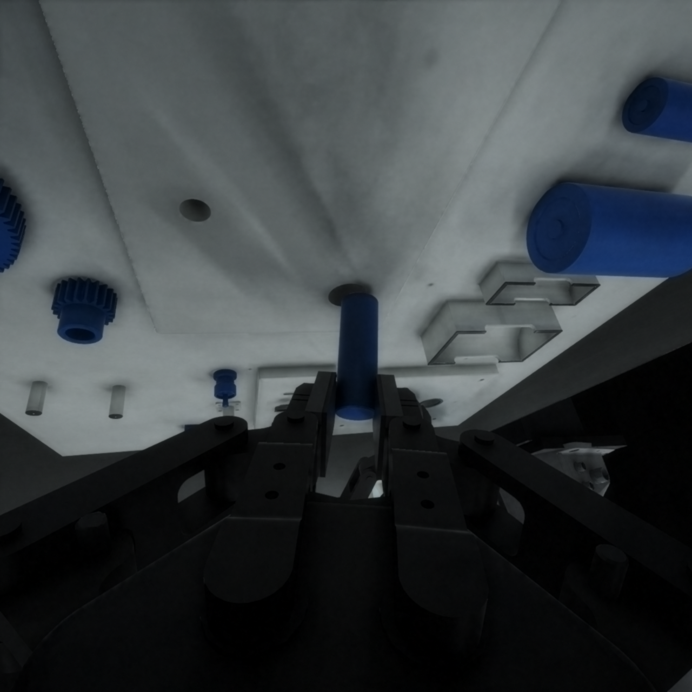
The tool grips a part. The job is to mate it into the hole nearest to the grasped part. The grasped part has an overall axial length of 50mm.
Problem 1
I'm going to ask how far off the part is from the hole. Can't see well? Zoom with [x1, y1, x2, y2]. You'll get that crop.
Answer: [260, 230, 470, 440]
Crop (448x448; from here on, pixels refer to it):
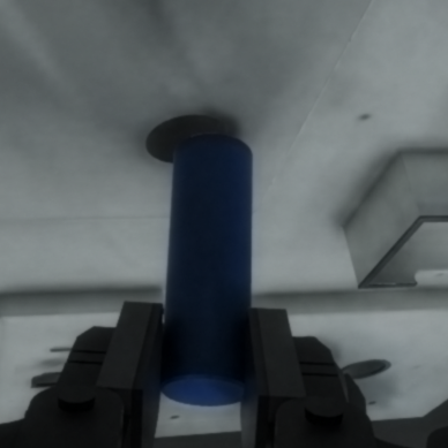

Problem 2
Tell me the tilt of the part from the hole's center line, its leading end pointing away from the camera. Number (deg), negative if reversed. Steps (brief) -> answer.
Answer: If it were straight, the part would be seen about 57° from end-on
It's seen about 56° from end-on
Its tail end leans 57 - 56 = 1° nearer to the camera, so its leading end points further from the camera
Final answer: 1

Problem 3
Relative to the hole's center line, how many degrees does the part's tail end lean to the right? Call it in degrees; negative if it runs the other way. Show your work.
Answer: Leading end at (213, 154)
50 mm back along its center line: (203, 391)
If it were straight, that would be at (257, 389)
The difference has a component of 54.0 px to the left
At about 5.69 px/mm, that's 54.0 / 5.69 = 9.5 mm
Its tail end leans asin(9.5 / 50) = 11° that way, so its leading end points to the right
Final answer: -11

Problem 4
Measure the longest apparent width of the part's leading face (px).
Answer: 79

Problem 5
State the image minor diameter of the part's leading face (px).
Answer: 44

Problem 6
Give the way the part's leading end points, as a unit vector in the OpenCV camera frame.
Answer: [0.05, -0.88, 0.46]

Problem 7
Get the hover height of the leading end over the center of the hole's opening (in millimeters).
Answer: 4.1

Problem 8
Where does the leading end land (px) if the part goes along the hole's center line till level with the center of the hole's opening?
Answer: (210, 137)

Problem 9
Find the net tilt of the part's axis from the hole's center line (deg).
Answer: 11
